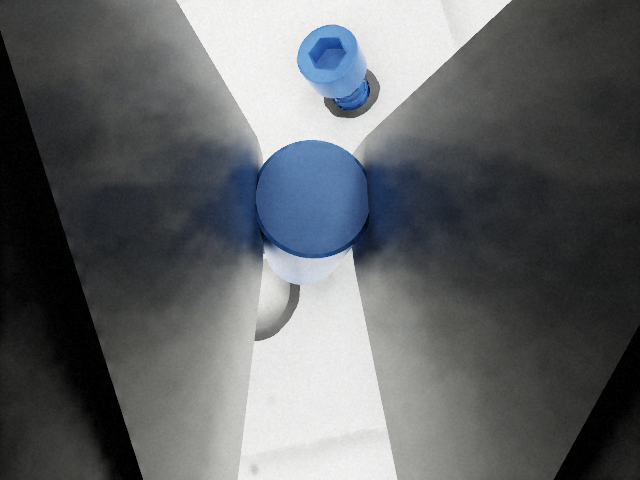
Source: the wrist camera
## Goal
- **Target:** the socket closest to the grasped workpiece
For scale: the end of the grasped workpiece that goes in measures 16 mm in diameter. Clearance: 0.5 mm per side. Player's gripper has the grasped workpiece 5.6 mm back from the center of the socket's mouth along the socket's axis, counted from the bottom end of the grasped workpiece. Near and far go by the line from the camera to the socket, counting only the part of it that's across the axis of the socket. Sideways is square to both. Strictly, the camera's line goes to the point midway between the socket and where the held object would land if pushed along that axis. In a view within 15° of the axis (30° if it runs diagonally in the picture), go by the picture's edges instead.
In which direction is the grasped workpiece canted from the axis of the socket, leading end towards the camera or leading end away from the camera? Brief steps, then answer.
Leading end at (303, 246)
30 mm back along its center line: (308, 223)
If it were straight, that would be at (244, 212)
The difference has a component of 57.8 px towards the camera
At about 5.56 px/mm, that's 57.8 / 5.56 = 10.4 mm
Its tail end leans asin(10.4 / 30) = 20° that way, so its leading end points away from the camera
Answer: Away
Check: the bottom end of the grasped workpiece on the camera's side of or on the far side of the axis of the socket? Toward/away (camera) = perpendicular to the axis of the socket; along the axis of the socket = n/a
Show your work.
Leading end at (303, 246), socket at (253, 290)
Gap along the axis ≈ 5.6 mm
Pushed straight in, it lands at (311, 251)
Its miss has a component of 37.9 px towards the camera
Scale that way ≈ 4.23 px/mm
Offset = 37.9 / 4.23 = 9.0 mm
Answer: Camera's side
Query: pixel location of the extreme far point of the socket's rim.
(221, 276)
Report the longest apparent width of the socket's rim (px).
78 px
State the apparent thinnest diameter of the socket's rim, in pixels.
71 px
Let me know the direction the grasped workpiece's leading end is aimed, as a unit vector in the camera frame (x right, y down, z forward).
[-0.05, 0.14, 0.99]
